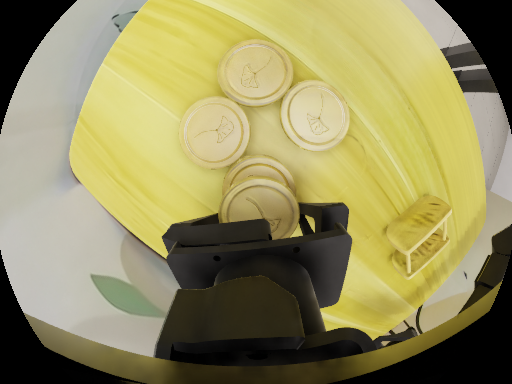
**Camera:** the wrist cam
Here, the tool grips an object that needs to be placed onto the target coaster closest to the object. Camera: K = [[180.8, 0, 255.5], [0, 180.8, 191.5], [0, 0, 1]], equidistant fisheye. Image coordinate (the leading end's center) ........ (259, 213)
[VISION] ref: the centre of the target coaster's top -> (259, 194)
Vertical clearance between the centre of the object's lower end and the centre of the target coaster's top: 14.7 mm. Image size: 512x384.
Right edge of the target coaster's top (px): (296, 193)
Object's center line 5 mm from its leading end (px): (259, 215)
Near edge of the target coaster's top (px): (258, 155)
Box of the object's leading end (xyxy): [219, 174, 297, 245]
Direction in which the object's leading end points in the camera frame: [0.00, -0.34, 0.94]
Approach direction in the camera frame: [0.01, -0.33, 0.94]
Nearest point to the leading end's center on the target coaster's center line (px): (259, 199)
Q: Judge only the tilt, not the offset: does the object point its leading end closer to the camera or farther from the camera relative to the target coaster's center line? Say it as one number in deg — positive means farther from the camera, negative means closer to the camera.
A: -1
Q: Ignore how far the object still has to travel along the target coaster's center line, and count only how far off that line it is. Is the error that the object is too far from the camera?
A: Yes
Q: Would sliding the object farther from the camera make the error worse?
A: Yes
